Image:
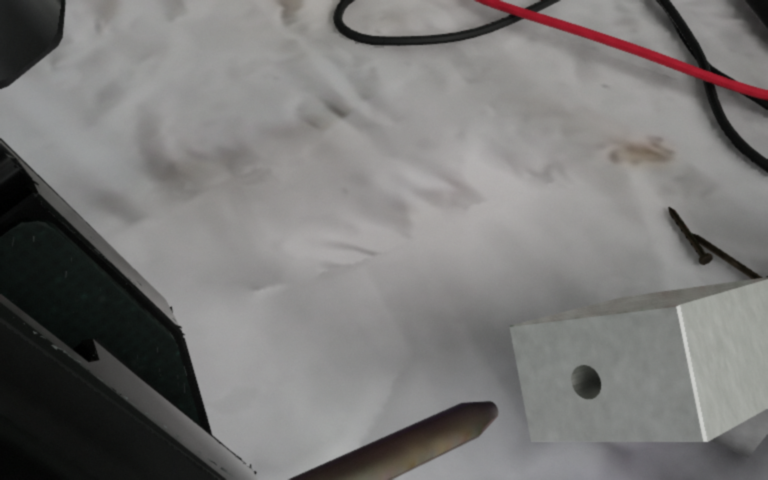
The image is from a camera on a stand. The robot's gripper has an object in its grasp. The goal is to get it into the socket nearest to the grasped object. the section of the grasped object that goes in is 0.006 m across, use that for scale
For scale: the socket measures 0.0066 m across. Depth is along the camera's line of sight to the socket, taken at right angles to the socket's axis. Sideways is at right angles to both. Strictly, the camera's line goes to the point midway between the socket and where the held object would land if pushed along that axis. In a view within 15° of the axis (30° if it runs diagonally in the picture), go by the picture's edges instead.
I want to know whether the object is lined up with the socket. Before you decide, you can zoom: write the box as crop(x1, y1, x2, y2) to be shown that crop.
crop(300, 120, 660, 480)
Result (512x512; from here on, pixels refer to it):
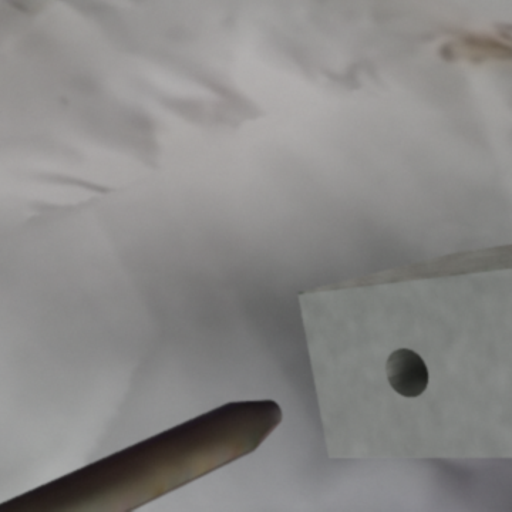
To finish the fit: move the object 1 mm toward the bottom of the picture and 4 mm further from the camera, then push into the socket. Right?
Not yet. Tilt the object's rear end 4° toward the top of the picture and 5° nearer to the camera, pivoting on its leading end. Then make that move, and push it straight in.
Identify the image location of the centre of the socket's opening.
[406, 372]
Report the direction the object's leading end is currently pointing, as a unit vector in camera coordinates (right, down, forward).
[0.74, -0.18, 0.65]
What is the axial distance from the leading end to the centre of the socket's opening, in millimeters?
33
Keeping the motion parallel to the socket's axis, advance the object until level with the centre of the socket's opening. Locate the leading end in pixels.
[425, 357]
